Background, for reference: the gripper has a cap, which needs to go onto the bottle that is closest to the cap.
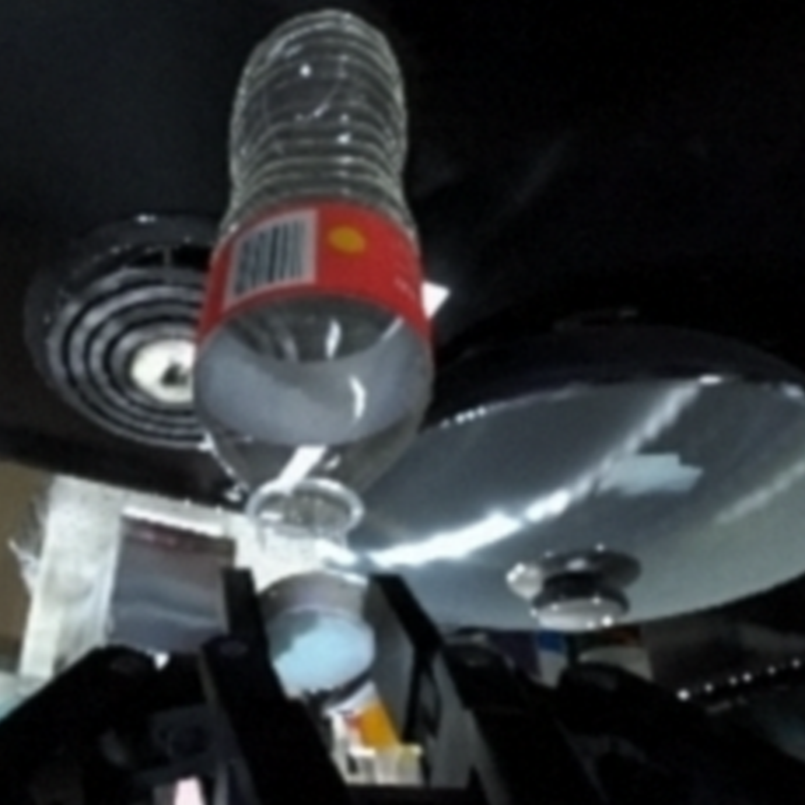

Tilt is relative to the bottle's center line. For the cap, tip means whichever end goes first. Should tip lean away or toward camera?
toward
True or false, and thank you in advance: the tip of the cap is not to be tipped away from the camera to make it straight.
True
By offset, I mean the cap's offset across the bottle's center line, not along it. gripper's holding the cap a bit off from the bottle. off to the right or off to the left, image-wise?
to the right
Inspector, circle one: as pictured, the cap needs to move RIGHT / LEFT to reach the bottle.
Left
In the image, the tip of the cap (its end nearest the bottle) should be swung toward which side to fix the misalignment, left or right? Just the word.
right
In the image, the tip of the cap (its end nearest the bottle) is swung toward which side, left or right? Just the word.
left
